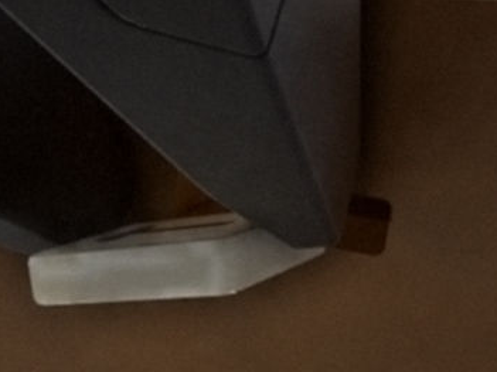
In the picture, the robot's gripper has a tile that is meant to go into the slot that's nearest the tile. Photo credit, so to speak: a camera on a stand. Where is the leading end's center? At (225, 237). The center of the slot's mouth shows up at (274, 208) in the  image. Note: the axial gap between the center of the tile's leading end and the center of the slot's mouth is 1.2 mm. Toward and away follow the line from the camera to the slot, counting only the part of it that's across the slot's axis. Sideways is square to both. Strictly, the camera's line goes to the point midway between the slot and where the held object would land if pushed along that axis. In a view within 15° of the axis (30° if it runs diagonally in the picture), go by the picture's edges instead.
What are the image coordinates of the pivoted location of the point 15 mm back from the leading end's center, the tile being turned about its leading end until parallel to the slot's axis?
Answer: (146, 278)

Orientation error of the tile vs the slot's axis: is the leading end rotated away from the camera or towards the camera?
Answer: Away

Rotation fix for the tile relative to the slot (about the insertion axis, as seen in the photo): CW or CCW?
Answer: CW

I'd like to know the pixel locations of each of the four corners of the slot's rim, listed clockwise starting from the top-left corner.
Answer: (177, 164), (393, 199), (383, 258), (172, 216)

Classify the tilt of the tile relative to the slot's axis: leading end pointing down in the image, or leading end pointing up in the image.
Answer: Down

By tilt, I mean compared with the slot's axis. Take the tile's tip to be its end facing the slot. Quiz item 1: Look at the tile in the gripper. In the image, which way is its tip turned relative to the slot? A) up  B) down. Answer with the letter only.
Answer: B

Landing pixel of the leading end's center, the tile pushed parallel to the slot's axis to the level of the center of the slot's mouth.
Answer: (231, 233)

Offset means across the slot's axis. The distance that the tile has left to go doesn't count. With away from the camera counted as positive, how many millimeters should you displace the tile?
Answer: -5.0 mm

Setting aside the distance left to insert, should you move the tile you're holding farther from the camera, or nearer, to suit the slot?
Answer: Nearer
